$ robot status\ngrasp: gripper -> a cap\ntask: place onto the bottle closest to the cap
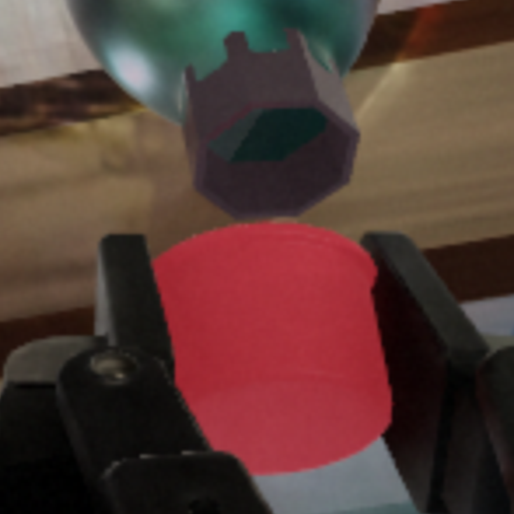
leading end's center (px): [254, 290]
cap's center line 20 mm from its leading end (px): [271, 423]
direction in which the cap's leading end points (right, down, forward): [0.01, -0.80, 0.60]
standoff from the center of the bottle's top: 26 mm
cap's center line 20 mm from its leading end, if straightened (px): [283, 409]
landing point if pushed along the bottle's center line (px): [224, 164]

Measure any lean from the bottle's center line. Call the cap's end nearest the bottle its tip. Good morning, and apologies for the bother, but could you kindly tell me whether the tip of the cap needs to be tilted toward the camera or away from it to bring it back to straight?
Away

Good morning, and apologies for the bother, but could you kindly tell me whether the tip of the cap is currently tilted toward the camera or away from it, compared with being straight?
Toward

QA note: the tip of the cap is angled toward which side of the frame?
Right

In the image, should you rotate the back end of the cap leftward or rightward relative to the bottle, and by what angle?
Rightward, 5.5°

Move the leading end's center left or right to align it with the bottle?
right

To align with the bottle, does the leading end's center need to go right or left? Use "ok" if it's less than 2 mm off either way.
right
